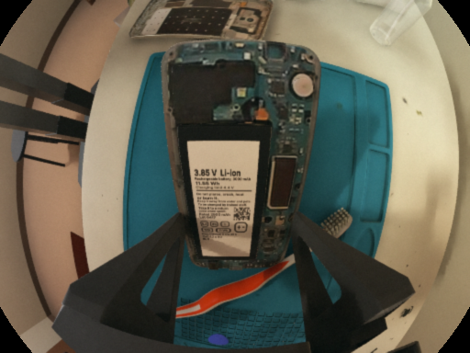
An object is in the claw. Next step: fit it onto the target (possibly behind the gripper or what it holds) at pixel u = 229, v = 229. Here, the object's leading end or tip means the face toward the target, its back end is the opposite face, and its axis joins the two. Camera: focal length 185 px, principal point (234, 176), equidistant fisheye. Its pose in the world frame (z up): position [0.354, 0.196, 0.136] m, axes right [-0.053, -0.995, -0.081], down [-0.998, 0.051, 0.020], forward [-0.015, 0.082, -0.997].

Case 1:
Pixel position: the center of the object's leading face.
(239, 189)

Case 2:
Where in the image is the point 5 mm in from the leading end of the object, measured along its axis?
(239, 194)

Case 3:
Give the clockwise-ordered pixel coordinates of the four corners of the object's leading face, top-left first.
(162, 45), (320, 49), (280, 264), (192, 265)

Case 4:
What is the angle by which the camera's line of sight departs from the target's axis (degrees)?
19

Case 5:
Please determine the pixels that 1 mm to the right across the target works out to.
1.3

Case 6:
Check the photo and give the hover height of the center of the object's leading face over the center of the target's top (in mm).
37.0

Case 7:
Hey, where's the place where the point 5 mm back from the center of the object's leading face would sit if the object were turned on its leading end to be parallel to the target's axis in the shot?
(239, 190)

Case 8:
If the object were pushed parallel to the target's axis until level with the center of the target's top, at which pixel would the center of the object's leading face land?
(242, 184)

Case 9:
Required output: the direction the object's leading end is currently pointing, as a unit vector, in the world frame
[0.47, 0.05, -0.88]

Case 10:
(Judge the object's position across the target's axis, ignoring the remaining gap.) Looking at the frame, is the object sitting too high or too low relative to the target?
Too high

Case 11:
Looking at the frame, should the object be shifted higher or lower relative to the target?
Lower

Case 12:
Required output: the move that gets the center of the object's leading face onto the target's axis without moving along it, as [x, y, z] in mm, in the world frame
[-33.6, 11.1, 0.0]

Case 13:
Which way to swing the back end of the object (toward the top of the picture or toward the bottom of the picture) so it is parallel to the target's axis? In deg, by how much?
28 degrees up

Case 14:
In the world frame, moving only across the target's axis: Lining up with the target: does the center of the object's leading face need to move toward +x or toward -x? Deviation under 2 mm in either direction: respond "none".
-x

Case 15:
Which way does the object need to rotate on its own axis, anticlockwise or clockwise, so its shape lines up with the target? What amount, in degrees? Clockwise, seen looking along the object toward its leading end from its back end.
6 degrees clockwise

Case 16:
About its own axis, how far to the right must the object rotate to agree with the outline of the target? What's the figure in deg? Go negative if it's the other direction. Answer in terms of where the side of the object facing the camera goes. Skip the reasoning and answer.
+6

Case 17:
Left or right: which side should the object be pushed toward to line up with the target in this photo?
left

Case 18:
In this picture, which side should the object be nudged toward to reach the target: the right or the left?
It should be nudged toward the left.
